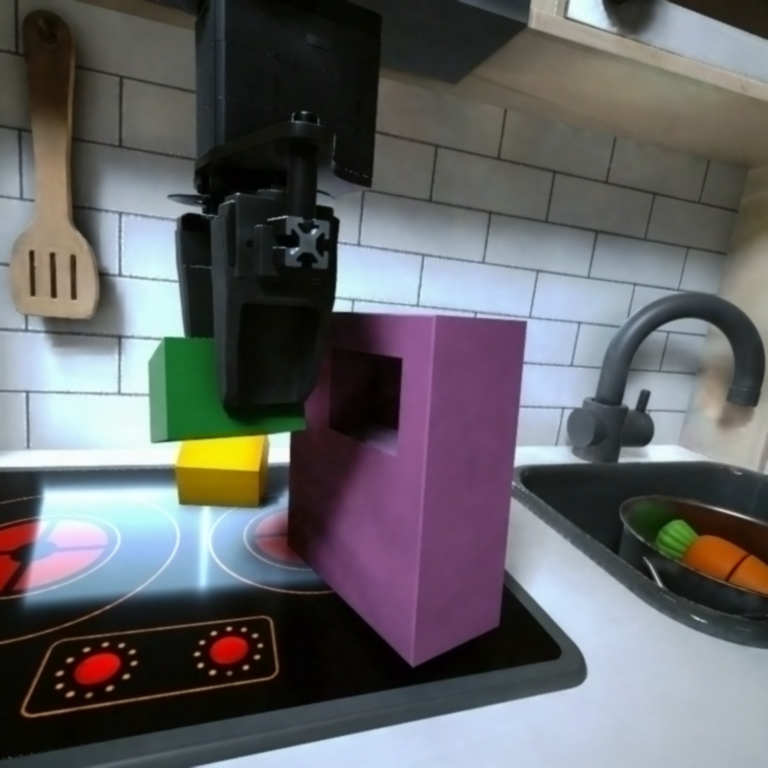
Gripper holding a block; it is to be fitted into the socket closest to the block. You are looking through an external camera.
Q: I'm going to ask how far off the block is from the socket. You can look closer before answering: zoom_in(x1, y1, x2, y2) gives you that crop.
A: zoom_in(90, 250, 440, 600)
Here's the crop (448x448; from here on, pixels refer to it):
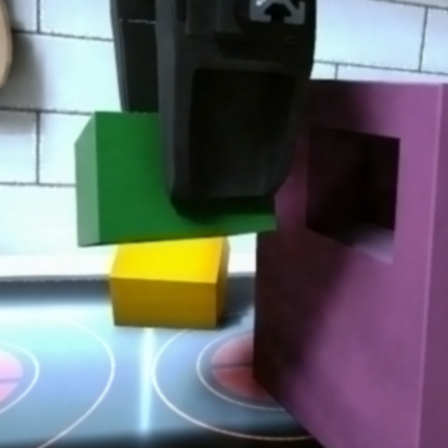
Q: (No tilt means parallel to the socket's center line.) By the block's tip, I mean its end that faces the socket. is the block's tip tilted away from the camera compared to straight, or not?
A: no
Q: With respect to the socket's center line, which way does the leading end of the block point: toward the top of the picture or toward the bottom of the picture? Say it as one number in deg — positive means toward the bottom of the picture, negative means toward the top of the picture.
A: +1
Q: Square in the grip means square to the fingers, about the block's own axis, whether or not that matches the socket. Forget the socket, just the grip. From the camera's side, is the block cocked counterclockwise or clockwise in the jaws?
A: counterclockwise
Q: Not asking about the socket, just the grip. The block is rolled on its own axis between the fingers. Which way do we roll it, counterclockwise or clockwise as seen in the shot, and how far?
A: Clockwise, 21°
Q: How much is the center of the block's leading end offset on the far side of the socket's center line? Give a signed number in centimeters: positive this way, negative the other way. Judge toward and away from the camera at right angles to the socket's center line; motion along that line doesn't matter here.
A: +0.9
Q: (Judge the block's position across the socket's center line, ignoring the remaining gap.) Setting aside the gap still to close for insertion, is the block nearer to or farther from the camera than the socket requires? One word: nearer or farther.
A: farther
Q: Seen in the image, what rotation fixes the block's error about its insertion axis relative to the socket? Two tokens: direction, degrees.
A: clockwise 15
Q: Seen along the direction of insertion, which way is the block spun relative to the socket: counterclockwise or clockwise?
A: It's spun counterclockwise.
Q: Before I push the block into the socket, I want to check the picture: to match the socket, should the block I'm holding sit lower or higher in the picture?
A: lower
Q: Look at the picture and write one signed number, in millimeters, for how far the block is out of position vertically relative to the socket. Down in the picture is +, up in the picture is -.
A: -3 mm
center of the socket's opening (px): (347, 188)
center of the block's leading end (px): (244, 182)
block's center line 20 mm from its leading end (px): (162, 184)
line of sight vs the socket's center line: 57°
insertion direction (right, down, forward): [0.81, -0.03, 0.58]
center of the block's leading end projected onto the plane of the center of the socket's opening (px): (328, 178)
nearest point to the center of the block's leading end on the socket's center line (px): (260, 193)
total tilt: 4°
